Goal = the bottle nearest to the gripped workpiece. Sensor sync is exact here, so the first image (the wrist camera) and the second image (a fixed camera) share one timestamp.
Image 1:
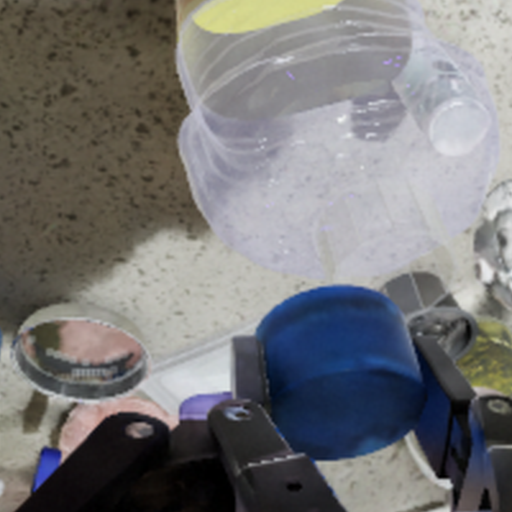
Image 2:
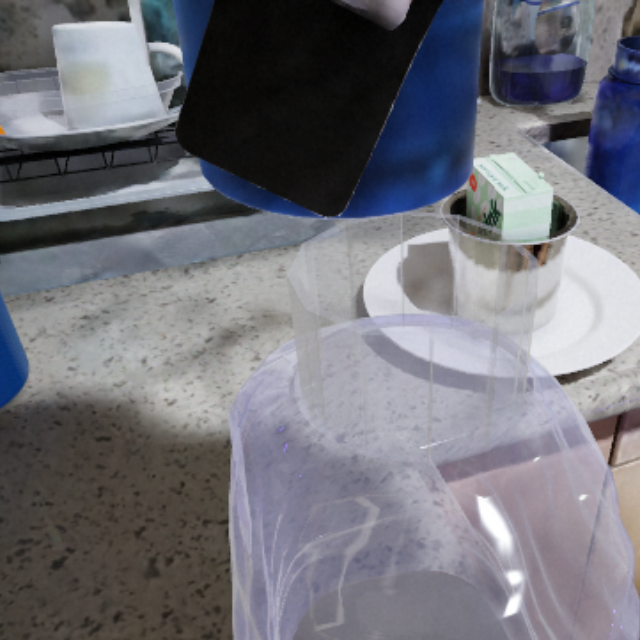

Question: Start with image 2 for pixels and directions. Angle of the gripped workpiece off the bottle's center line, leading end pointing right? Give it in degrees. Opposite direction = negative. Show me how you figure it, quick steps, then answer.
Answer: Leading end at (340, 166)
10 mm back along its center line: (336, 101)
If it were straight, that would be at (336, 102)
The difference has a component of 0.9 px right
At about 6.76 px/mm, that's 0.9 / 6.76 = 0.1 mm
Its rear end leans asin(0.1 / 10) = 1° that way, so its leading end points left
Final answer: -1
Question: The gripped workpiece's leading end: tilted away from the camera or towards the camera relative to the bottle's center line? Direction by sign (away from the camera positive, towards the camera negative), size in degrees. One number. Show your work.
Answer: Leading end at (340, 166)
10 mm back along its center line: (336, 101)
If it were straight, that would be at (336, 102)
The difference has a component of 0.5 px away from the camera
At about 2.24 px/mm, that's 0.5 / 2.24 = 0.2 mm
Its rear end leans asin(0.2 / 10) = 1° that way, so its leading end points towards the camera
Final answer: -1
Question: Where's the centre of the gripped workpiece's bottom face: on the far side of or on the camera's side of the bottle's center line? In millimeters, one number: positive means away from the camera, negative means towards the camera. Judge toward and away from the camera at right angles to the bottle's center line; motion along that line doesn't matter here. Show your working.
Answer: Image 2: leading end at (340, 166), bottle at (415, 266)
Image 1: leading end at (328, 336), bottle at (395, 281)
Let g be the gap along the axis, d the offset away from image 2's camera, and s the offset to the right in image 2
s ≈ -10.8 mm
In image 2 it looks 15.4 mm out along the axis: 0.87 g + 0.5 d + 0.03 s = 15.4
In image 1 it looks -21.6 mm across the axis (right is positive): -0.96 d + 0.29 s = -21.6
Solving: g = 7.0 mm, d = 19.2 mm
Final answer: 19.2
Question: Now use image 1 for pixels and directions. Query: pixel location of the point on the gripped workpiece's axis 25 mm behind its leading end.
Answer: (343, 415)
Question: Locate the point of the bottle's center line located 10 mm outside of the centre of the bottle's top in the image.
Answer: (404, 309)
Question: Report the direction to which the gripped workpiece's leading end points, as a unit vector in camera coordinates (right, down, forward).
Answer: [-0.05, -0.71, 0.70]
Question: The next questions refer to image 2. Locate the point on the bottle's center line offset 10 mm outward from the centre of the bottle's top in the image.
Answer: (415, 201)
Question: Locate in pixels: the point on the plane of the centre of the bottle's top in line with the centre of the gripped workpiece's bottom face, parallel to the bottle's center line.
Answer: (342, 208)
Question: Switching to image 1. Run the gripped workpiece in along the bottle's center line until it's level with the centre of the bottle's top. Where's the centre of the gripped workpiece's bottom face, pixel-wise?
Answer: (324, 317)
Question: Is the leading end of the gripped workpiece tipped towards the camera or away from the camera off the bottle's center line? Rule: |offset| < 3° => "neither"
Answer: neither
